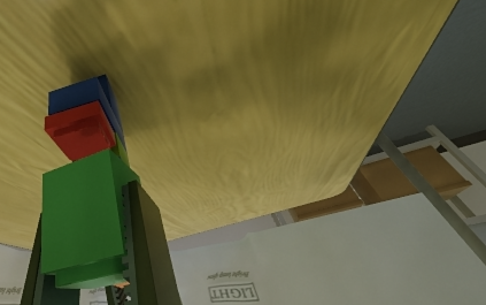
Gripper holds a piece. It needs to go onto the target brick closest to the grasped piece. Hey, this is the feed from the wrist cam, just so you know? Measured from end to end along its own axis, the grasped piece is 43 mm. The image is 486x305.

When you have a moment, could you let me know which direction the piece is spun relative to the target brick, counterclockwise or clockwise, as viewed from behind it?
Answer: Counterclockwise
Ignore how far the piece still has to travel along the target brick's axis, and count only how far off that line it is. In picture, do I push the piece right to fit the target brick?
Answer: No
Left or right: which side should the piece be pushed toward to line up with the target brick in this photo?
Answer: left
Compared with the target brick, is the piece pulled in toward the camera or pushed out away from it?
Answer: Pulled in
